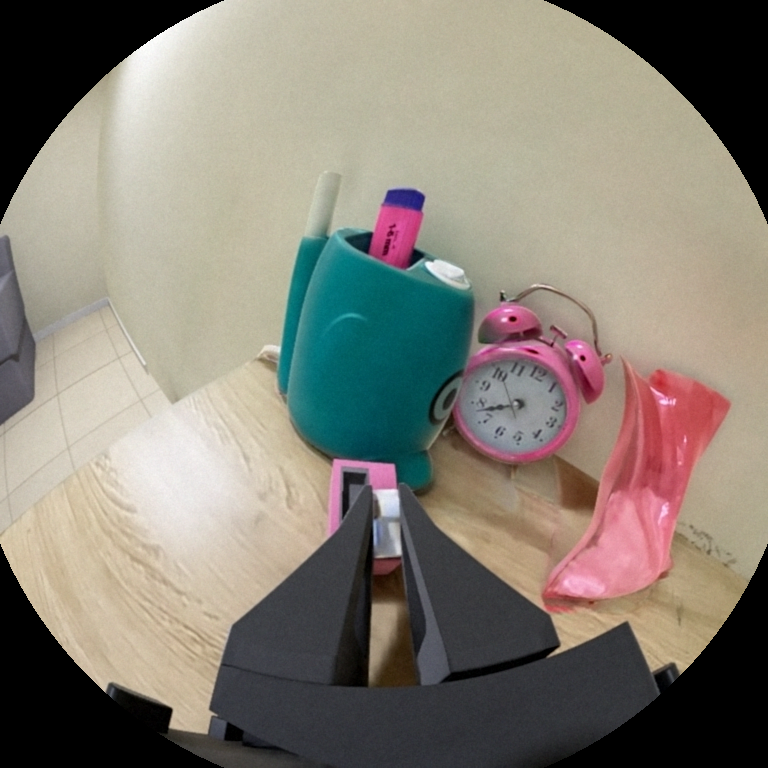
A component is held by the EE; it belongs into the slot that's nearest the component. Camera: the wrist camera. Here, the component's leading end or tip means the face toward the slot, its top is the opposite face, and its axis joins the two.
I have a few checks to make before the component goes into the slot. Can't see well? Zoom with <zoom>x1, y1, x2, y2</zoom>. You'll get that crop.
<zoom>220, 390, 470, 640</zoom>
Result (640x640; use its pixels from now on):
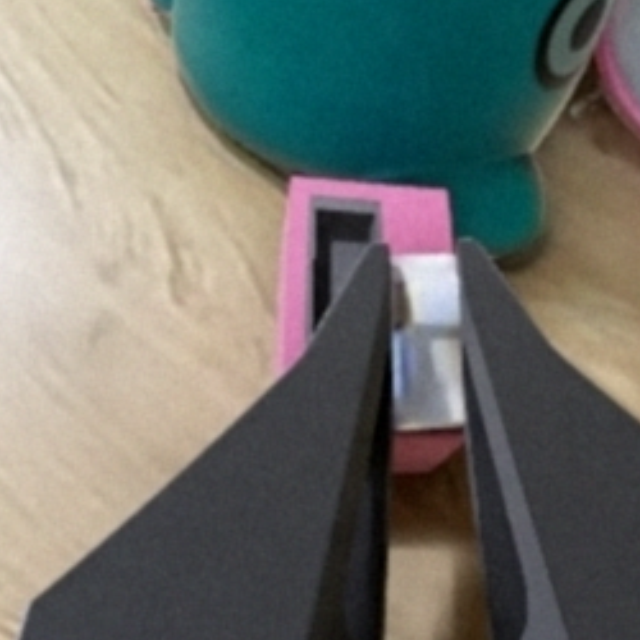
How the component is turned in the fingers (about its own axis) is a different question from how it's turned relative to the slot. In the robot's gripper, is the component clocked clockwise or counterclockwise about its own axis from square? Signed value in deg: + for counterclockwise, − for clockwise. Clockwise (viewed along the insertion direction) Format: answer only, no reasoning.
2
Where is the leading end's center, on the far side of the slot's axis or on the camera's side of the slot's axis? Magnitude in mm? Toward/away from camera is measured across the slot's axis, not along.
Camera's side, 11.2 mm
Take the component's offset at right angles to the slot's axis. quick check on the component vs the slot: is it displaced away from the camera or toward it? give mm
toward the camera, 11.2 mm
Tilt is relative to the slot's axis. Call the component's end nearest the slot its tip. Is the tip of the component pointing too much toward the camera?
No
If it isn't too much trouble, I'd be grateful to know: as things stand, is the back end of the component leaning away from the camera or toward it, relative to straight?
Toward
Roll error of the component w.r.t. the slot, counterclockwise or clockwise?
Counterclockwise
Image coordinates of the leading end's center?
(421, 347)
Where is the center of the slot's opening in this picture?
(345, 275)
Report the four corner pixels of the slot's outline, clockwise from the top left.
(315, 207), (375, 212), (379, 348), (311, 344)
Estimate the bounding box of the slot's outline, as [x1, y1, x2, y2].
[311, 207, 379, 348]
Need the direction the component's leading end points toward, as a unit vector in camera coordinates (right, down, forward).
[-0.14, 0.63, 0.76]
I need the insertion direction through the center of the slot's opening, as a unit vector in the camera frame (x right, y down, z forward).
[-0.22, 0.75, 0.62]
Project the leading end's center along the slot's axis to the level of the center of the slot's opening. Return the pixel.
(409, 366)
